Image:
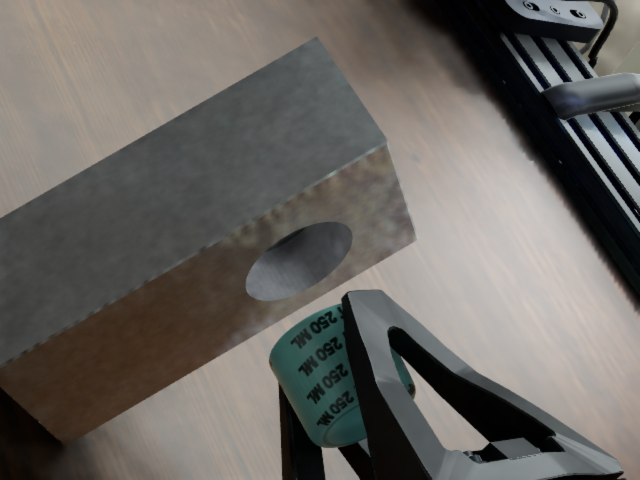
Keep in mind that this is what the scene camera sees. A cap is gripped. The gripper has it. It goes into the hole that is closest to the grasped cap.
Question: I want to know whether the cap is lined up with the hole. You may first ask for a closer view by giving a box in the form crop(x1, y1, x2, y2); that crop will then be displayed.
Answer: crop(150, 140, 430, 420)
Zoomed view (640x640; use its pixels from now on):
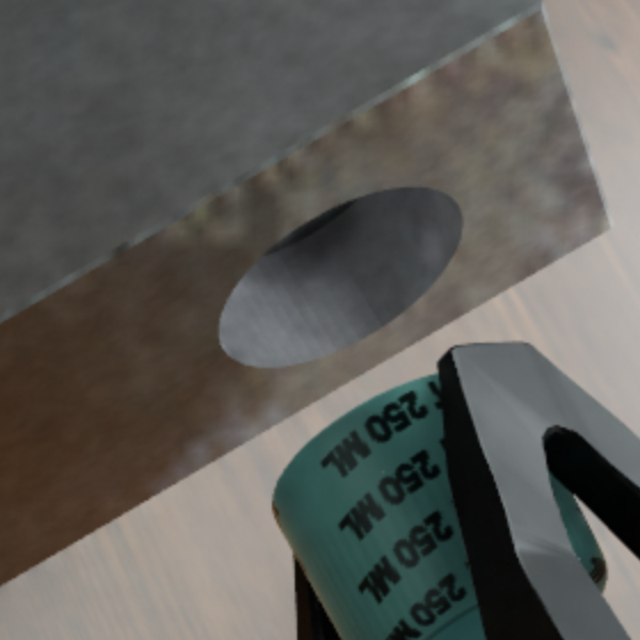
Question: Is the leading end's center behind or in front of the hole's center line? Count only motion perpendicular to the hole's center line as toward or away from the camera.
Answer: Behind
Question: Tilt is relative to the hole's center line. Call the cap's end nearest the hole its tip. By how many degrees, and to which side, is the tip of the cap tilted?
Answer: 3° to the right
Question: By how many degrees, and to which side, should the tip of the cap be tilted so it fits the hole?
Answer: 3° to the left
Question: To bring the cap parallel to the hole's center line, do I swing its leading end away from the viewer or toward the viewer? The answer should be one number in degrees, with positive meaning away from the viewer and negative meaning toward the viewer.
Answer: 1
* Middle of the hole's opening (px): (342, 279)
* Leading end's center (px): (391, 443)
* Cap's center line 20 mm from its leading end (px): (464, 580)
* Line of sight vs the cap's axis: 66°
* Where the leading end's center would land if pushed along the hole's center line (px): (308, 305)
